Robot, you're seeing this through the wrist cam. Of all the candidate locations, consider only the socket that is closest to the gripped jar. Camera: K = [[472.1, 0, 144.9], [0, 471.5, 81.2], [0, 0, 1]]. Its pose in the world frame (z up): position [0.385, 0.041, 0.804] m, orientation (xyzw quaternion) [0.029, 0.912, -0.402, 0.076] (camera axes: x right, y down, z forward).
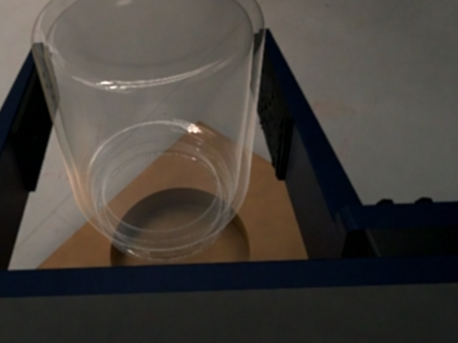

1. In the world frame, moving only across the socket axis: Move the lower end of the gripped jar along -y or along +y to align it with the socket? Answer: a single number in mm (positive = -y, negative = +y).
-11.9

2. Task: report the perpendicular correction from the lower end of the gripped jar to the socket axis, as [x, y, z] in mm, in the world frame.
[-4.5, 11.9, 0.0]

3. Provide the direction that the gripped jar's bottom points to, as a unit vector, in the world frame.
[0.09, 0.04, -1.00]

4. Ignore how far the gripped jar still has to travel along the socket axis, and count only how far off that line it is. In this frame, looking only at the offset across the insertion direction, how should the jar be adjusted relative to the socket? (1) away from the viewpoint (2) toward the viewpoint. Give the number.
2

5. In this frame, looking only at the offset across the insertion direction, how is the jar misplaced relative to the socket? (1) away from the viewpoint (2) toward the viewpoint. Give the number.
1

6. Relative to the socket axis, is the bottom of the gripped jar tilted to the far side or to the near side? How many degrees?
Near side, 1°

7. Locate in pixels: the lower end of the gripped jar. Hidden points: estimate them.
(162, 202)

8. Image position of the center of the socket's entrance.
(178, 246)

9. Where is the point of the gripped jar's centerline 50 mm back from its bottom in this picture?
(156, 126)

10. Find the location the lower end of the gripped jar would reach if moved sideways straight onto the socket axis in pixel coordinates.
(173, 224)

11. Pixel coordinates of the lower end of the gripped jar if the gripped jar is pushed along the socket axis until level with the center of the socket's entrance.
(168, 224)

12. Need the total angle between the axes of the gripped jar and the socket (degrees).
6°
